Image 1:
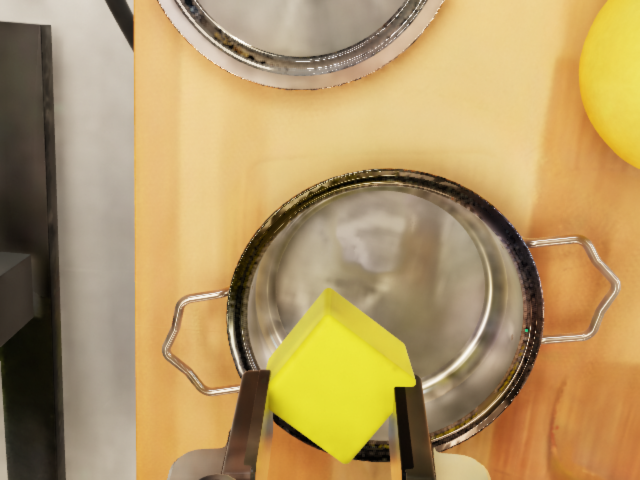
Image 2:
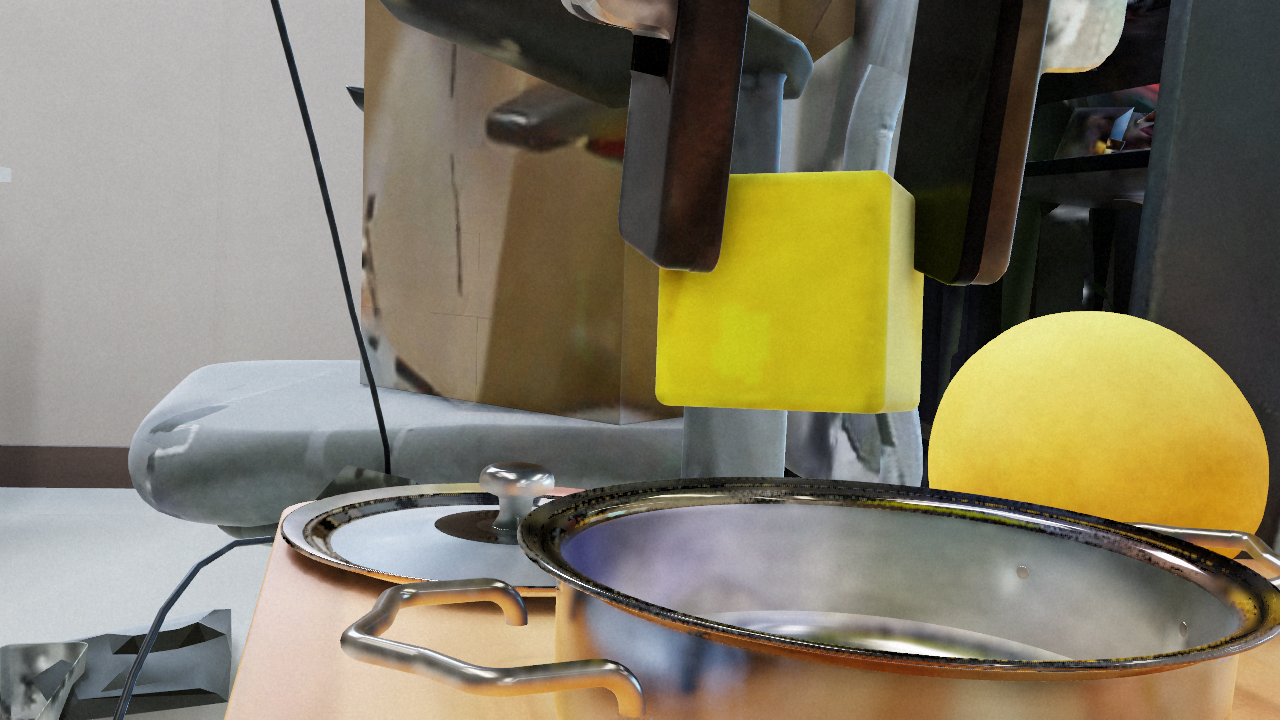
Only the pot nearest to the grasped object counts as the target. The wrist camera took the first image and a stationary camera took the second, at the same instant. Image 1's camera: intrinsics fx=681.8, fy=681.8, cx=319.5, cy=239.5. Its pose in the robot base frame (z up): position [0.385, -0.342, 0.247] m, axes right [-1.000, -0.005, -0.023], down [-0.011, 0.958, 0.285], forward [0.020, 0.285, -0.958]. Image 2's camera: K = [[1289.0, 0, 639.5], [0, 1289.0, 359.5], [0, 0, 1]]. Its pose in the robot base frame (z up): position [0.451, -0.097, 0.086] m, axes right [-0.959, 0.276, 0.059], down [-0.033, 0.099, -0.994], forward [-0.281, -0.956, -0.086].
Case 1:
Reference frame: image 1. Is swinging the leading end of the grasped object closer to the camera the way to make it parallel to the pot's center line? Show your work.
If it were straight, the grasped object would be seen about 26° from end-on
It's seen about 20° from end-on
Its tail end leans 26 - 20 = 6° closer to the camera, so its leading end points farther from the camera
=> yes
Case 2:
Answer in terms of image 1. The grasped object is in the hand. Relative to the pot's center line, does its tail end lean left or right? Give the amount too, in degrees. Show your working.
Leading end at (336, 352)
20 mm back along its center line: (336, 378)
If it were straight, that would be at (336, 386)
The difference has a component of 1.0 px right
At about 3.8 px/mm, that's 1.0 / 3.8 = 0.3 mm
Its tail end leans asin(0.3 / 20) = 1° that way, so its leading end points left
=> 1° right
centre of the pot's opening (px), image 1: (384, 325)
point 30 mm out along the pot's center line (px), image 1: (391, 369)
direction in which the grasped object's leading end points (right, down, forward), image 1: [0.02, -0.18, 0.98]
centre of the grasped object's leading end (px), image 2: (792, 408)
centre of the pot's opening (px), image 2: (884, 545)
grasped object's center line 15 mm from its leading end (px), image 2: (796, 295)
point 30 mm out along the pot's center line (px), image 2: (901, 327)
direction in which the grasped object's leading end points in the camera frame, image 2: [-0.03, 1.00, -0.01]
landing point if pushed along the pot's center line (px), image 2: (783, 546)
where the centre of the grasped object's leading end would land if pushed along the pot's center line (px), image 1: (336, 326)
